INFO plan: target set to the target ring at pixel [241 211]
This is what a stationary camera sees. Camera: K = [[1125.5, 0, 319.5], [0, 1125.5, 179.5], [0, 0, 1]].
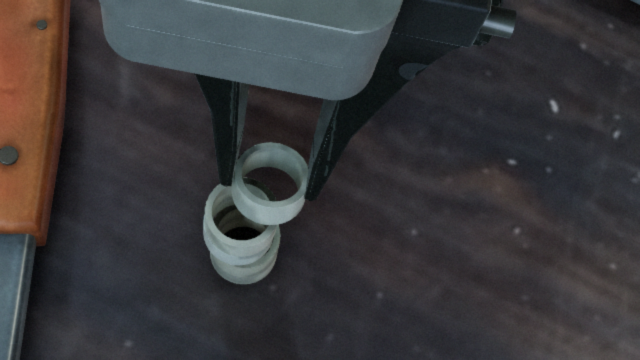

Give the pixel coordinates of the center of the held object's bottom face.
(268, 192)
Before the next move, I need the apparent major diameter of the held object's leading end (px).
75 px
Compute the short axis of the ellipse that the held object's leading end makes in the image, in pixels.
64 px
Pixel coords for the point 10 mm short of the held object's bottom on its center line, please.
(272, 175)
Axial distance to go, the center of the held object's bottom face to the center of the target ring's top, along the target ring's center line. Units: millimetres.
3 mm
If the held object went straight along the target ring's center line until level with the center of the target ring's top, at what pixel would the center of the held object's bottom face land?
(268, 195)
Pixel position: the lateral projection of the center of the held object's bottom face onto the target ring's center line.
(242, 208)
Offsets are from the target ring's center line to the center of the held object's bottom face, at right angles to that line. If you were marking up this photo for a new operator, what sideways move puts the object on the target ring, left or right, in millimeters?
Left, 7 mm
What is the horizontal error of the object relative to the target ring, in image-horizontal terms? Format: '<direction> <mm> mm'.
right 7 mm
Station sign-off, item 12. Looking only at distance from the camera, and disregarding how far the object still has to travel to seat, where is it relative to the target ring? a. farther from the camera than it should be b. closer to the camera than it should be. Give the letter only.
a
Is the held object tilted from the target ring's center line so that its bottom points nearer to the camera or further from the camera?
nearer
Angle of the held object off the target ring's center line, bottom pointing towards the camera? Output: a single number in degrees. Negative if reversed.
10
